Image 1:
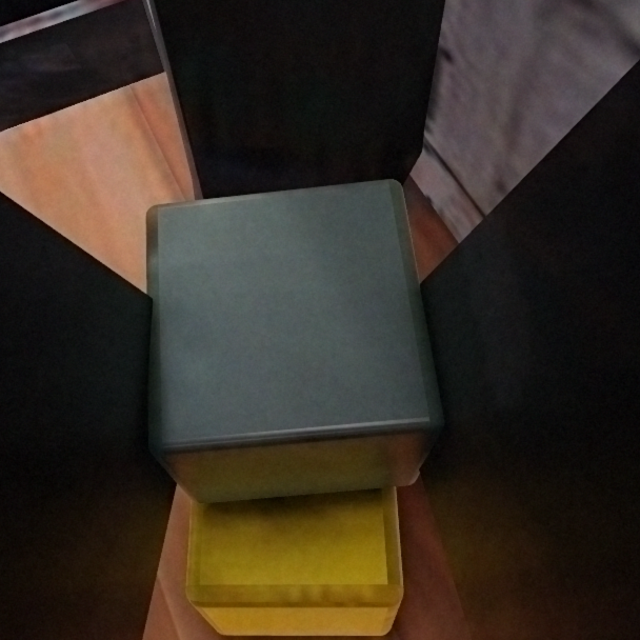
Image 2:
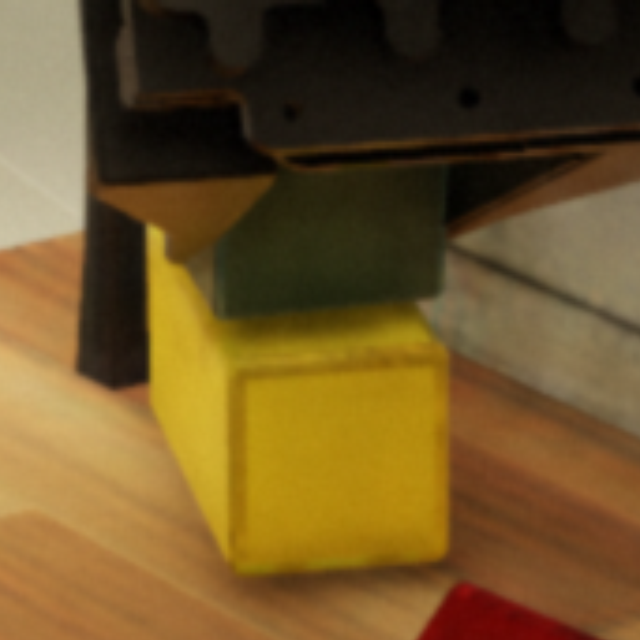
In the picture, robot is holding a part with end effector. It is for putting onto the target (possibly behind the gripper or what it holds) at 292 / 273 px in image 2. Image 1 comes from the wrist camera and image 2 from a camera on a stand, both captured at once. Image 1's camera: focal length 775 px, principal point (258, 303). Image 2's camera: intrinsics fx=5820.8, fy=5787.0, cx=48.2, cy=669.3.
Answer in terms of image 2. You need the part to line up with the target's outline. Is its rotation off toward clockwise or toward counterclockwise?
It's off toward counterclockwise.

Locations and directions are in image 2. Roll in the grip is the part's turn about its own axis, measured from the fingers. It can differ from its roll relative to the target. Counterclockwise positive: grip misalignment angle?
+2°

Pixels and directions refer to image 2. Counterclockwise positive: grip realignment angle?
-2°

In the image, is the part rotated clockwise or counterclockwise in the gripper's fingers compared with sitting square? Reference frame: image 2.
counterclockwise

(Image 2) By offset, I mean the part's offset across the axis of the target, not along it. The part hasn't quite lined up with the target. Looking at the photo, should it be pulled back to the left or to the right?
It should be pulled back to the left.

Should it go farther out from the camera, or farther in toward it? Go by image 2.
Farther out from the camera, 2.1 mm.

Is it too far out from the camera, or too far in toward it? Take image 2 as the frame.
Too far in toward the camera, 2.1 mm.

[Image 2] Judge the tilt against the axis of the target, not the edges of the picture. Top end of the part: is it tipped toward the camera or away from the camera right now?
toward
